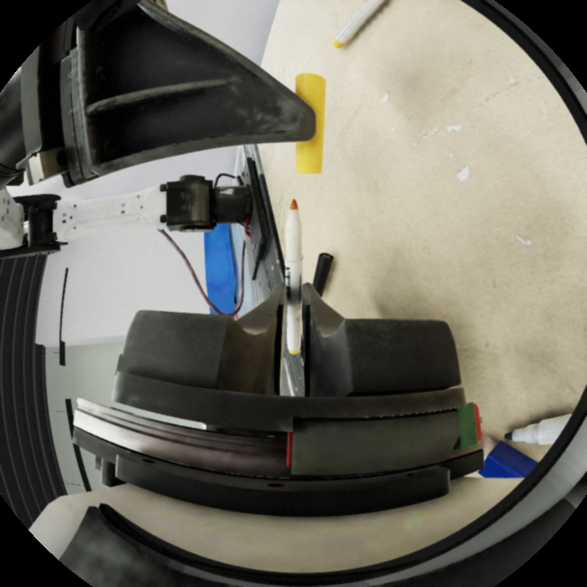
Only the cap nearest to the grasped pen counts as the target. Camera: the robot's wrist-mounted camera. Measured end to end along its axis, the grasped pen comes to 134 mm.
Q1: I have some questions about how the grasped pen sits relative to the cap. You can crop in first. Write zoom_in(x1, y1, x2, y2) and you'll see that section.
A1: zoom_in(240, 150, 370, 280)
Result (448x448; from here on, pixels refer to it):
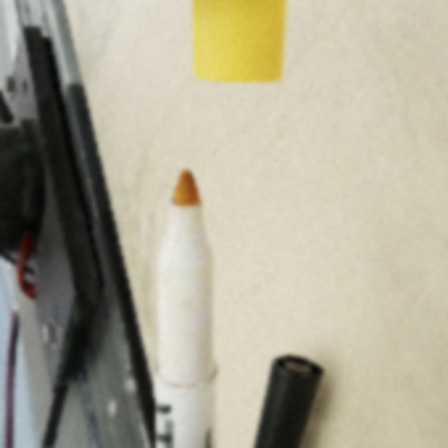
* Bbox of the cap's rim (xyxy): [199, 72, 277, 81]
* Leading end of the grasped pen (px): [186, 170]
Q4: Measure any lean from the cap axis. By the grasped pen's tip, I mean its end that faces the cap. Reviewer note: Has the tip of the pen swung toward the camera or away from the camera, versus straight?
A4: The tip has swung 11.9° toward the camera.
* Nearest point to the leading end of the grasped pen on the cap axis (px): [235, 180]
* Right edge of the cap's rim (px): [277, 78]
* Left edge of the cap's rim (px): [198, 76]
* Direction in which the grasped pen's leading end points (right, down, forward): [0.00, -0.67, -0.74]
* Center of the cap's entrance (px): [238, 76]
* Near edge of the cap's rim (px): [239, 81]
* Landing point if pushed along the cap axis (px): [186, 70]
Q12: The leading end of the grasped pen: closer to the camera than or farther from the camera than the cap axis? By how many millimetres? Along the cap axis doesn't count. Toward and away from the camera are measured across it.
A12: Unclear from this view: probably between 1.0 mm farther and 12.0 mm farther. A closer look or another angle would help.
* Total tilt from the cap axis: 11.9°
